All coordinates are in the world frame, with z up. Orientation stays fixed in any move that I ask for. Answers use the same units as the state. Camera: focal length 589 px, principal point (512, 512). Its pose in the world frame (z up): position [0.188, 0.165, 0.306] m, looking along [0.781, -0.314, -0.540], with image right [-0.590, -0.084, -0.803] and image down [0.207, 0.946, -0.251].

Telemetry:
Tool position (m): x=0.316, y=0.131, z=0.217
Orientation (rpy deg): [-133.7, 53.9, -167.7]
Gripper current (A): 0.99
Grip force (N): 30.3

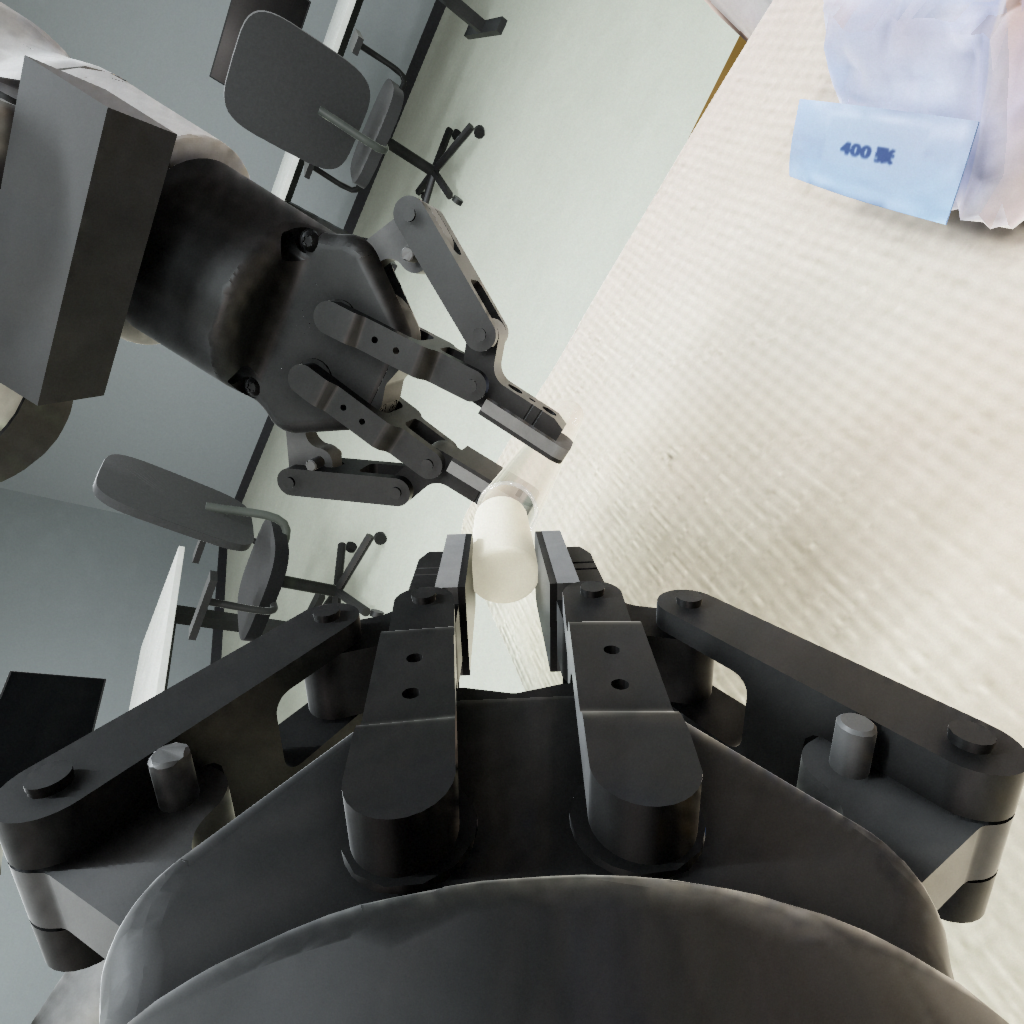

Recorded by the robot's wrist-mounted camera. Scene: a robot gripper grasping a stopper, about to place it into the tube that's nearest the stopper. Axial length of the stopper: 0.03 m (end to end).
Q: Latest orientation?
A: [-133.7, 53.9, -167.7]
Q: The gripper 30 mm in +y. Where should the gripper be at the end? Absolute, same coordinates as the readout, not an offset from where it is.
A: x=0.316, y=0.161, z=0.217
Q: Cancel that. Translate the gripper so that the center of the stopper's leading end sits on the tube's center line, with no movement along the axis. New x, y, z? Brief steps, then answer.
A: Now at x=0.316, y=0.131, z=0.217
Move by x=0.000, y=0.000, z=-0.001
x: 0.316 + 0.000 = 0.316
y: 0.131 + 0.000 = 0.131
z: 0.217 - 0.001 = 0.216
So: x=0.316, y=0.131, z=0.216
